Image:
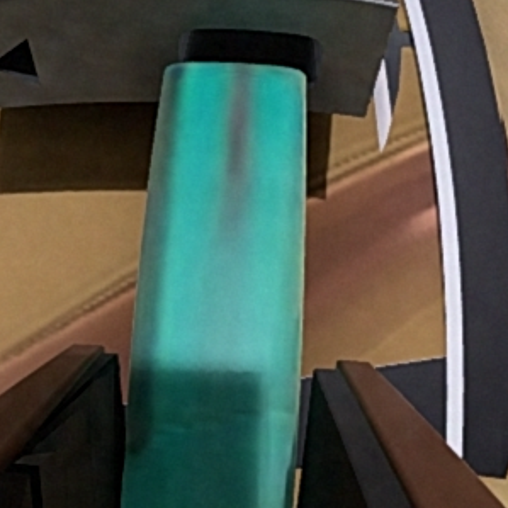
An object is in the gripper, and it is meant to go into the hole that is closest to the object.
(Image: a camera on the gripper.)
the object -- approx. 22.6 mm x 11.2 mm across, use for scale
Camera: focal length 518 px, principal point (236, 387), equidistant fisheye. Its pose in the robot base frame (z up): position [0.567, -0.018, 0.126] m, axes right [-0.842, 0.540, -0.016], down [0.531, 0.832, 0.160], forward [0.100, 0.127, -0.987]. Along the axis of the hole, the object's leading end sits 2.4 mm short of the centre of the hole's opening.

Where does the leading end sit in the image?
(235, 77)
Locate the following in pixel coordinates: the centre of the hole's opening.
(250, 59)
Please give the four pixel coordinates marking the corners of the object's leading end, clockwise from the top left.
(167, 54), (305, 62), (296, 100), (172, 93)
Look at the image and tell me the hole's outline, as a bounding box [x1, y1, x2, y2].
[178, 28, 322, 90]
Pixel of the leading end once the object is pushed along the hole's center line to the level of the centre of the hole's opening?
(236, 69)
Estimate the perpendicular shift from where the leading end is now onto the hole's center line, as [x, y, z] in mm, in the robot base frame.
[-2.5, 0.5, 1.8]
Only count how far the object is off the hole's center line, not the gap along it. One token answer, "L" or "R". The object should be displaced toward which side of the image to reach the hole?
R
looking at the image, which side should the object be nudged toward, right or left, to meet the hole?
right
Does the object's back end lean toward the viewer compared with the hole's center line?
No
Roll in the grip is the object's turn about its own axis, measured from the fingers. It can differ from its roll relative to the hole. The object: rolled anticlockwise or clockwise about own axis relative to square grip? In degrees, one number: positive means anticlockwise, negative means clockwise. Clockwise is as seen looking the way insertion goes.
-1
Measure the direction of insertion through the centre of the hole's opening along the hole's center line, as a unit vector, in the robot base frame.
[-0.50, -0.71, -0.50]
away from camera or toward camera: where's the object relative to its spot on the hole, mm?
away from camera, 2.2 mm
